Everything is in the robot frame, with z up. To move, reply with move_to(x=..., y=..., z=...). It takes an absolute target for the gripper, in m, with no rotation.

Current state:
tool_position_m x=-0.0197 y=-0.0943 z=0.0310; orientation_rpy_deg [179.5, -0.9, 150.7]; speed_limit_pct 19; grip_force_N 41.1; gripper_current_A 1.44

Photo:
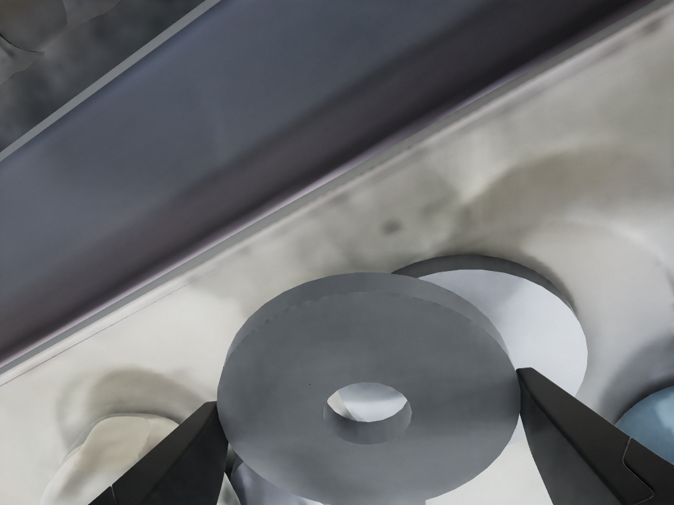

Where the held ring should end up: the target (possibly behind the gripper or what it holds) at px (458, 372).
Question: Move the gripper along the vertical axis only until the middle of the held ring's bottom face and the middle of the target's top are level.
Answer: move_to(x=-0.0197, y=-0.0943, z=0.0100)
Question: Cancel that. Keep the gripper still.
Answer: move_to(x=-0.0197, y=-0.0943, z=0.0310)
